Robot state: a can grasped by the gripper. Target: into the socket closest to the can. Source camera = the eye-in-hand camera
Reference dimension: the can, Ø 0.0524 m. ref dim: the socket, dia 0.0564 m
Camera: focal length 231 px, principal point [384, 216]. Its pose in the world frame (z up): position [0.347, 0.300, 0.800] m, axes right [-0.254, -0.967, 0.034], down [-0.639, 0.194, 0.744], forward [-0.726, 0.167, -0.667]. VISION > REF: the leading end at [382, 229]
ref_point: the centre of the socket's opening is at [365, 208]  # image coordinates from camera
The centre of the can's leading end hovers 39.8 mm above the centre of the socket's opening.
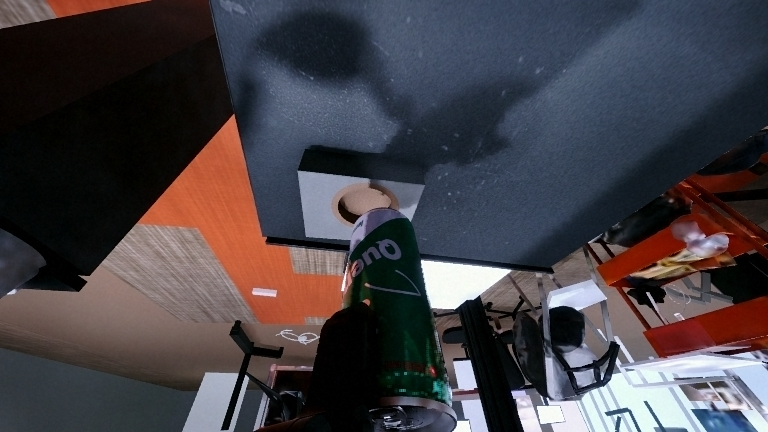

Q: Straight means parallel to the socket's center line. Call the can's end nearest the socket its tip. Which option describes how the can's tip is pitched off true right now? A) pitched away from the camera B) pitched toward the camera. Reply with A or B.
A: A
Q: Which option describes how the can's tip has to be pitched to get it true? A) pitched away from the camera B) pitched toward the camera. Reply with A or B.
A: B
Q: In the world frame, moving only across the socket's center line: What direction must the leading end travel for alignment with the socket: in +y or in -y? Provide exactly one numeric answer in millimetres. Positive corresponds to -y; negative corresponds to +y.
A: -20
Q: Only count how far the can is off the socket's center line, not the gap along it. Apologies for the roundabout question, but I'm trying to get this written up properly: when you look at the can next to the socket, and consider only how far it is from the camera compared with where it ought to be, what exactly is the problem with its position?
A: It's too close to the camera
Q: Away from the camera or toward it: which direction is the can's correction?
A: Away from the camera.
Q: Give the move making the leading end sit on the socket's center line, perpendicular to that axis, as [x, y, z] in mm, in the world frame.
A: [-10.1, 19.9, 0.0]
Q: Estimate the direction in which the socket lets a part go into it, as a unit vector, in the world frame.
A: [0.00, 0.00, -1.00]
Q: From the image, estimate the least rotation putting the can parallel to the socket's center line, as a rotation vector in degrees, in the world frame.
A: [-4, -14, 0]
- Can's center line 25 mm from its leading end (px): [383, 248]
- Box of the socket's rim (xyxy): [337, 188, 392, 226]
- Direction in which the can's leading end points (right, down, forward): [-0.03, -0.55, 0.83]
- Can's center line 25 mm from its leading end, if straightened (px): [383, 254]
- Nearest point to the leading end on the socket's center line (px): [364, 240]
